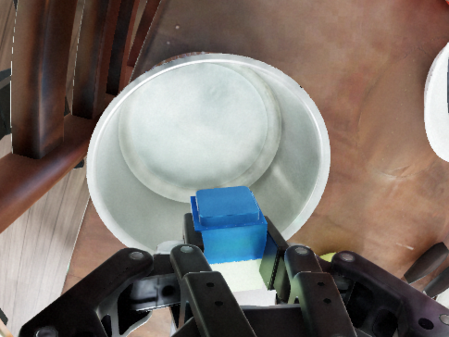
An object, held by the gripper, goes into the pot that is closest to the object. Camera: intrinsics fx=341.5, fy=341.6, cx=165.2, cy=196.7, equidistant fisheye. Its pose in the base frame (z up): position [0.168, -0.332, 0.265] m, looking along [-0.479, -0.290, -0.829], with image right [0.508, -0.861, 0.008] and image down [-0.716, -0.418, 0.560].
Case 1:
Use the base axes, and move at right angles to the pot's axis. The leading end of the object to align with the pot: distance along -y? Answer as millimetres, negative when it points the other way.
-3.8
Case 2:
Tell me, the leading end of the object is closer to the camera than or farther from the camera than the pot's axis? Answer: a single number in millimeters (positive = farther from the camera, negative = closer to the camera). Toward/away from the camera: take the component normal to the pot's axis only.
6.0
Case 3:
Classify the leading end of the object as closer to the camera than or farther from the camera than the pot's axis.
farther
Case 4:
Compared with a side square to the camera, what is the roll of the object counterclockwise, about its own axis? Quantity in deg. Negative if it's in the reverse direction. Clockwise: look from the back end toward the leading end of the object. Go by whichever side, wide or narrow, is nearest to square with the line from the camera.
-12
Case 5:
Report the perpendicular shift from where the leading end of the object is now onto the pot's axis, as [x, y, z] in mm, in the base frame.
[4.7, 3.8, 0.0]
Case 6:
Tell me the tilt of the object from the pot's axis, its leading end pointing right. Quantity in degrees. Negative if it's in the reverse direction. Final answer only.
-2
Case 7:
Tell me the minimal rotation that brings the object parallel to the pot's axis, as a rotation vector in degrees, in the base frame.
[3, -5, 0]
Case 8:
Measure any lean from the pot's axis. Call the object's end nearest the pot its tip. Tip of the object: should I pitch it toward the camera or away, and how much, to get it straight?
Toward, 6°
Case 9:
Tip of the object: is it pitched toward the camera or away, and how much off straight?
Away, 6°
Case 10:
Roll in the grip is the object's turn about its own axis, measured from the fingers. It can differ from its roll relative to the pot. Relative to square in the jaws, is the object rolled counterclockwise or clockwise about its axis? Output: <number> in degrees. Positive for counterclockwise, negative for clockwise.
8
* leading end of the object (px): (221, 225)
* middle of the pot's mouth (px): (212, 180)
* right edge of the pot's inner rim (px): (326, 154)
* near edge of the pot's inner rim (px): (183, 63)
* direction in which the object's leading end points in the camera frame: [-0.01, -0.47, 0.88]
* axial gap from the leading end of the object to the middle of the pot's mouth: 35.4 mm
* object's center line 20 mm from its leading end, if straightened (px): (227, 250)
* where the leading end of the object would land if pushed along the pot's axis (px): (213, 189)
